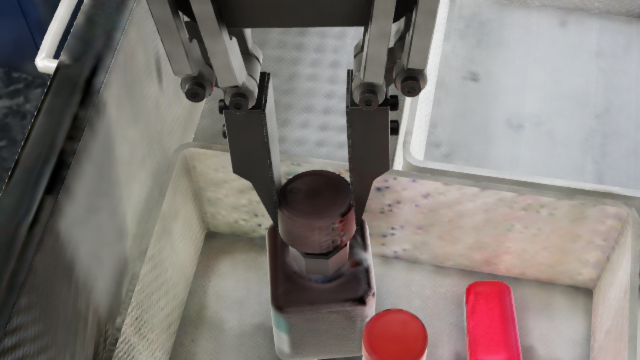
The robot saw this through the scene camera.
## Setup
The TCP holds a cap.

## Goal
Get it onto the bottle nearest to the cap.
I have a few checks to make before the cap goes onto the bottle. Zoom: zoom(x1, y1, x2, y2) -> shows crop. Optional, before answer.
zoom(250, 160, 380, 290)
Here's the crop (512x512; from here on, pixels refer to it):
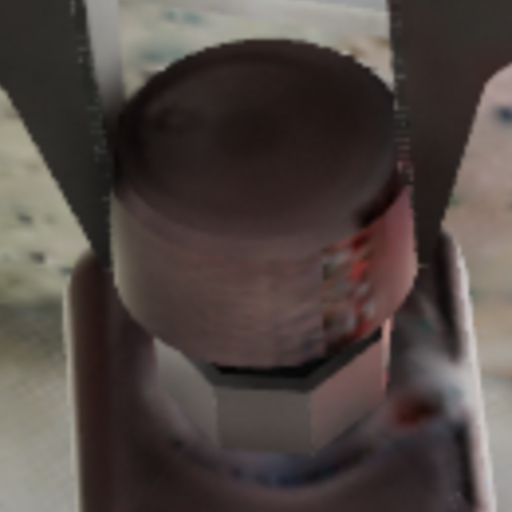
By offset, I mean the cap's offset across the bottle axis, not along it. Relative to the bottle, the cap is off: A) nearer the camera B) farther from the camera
A
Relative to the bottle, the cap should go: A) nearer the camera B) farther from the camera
B
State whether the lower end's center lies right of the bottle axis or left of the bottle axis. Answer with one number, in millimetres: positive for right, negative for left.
-0.3
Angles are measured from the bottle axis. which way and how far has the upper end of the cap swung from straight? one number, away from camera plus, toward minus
+13.8°
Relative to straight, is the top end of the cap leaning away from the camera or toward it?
It leans 13.8 degrees away from the camera.
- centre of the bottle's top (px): [272, 289]
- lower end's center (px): [266, 259]
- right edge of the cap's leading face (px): [420, 248]
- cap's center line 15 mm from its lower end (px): [257, 137]
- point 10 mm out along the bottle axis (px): [267, 232]
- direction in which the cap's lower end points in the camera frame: [0.05, 0.73, 0.68]
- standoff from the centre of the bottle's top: 9.0 mm
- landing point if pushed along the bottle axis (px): [270, 310]
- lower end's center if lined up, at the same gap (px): [268, 238]
